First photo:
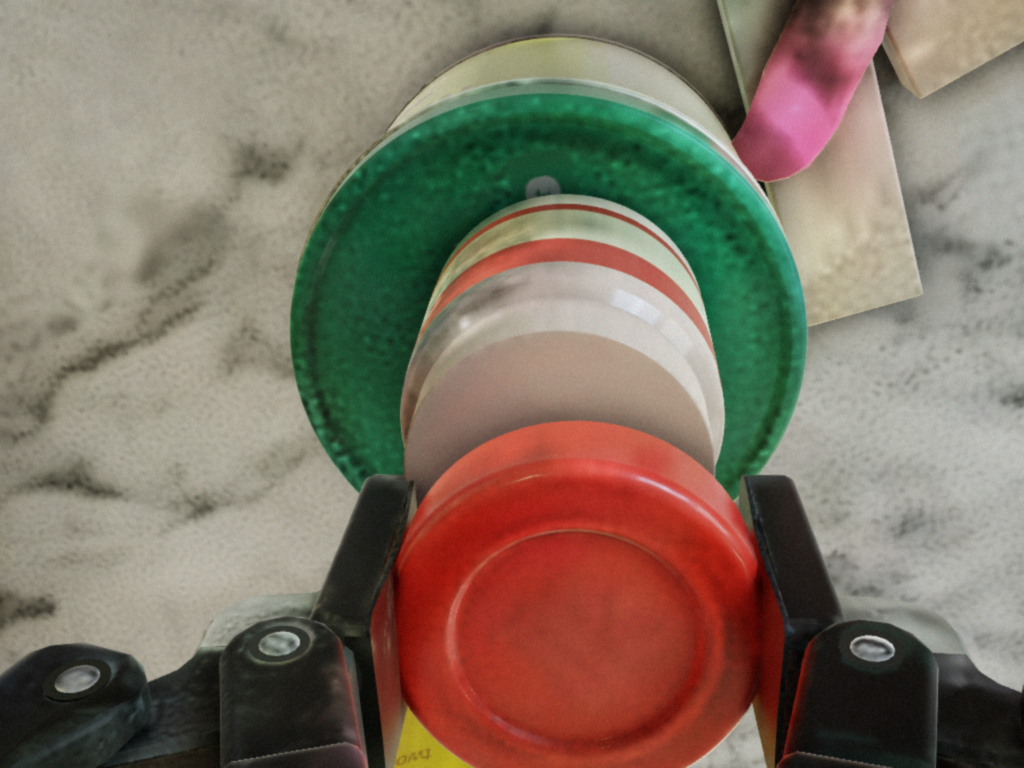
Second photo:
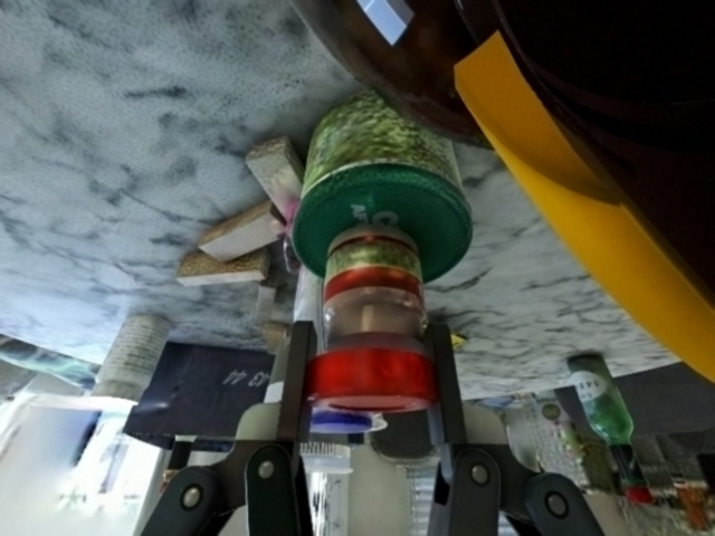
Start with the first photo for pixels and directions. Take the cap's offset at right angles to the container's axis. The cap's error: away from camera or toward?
Away from the camera.
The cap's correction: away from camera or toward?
Toward the camera.
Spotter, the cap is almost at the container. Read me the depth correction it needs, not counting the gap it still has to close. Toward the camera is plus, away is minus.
+10.2 mm
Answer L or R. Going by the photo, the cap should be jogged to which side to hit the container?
L
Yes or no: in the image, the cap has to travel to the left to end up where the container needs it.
Yes
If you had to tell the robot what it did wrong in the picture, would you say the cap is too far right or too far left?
I'd say it's too far right.
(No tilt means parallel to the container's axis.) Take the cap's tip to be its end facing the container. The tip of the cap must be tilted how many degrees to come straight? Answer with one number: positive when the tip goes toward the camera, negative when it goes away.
+4°
